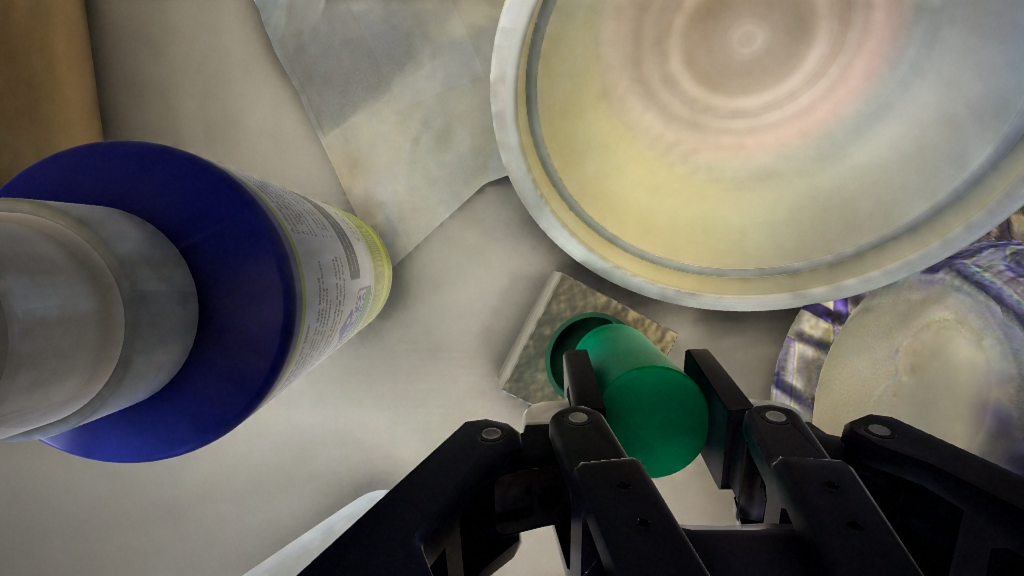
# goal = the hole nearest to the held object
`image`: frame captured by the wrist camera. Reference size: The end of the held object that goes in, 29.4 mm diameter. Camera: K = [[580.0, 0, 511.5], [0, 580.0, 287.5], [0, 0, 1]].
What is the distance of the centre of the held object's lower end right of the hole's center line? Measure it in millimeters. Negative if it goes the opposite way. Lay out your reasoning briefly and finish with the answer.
Leading end at [613, 364], hole at [593, 360]
Gap along the axis ≈ 5.3 mm
Pushed straight in, it lands at [609, 361]
Its miss has a component of 16.7 px right
Scale that way ≈ 2.72 px/mm
Offset = 16.7 / 2.72 = 6.1 mm
Answer: 6.1
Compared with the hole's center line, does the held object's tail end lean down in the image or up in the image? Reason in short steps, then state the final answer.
Leading end at [613, 364]
50 mm back along its center line: [644, 411]
If it were straight, that would be at [663, 399]
The difference has a component of 11.3 px down in the image
At about 3.7 px/mm, that's 11.3 / 3.7 = 3.1 mm
Its tail end leans asin(3.1 / 50) = 4° that way, so its leading end points up in the image
Answer: down
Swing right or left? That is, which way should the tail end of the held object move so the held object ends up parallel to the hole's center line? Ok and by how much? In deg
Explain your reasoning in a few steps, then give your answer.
Leading end at [613, 364]
50 mm back along its center line: [644, 411]
If it were straight, that would be at [663, 399]
The difference has a component of 17.6 px left
At about 3.66 px/mm, that's 17.6 / 3.66 = 4.8 mm
Its tail end leans asin(4.8 / 50) = 6° that way, so its leading end points right
Answer: 6° right
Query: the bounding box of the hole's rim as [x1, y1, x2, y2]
[550, 317, 635, 403]
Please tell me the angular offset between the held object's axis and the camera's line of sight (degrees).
17
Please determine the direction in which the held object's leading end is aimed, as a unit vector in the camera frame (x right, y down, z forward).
[0.01, -0.12, 0.99]
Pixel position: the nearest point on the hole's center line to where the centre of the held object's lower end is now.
[596, 363]
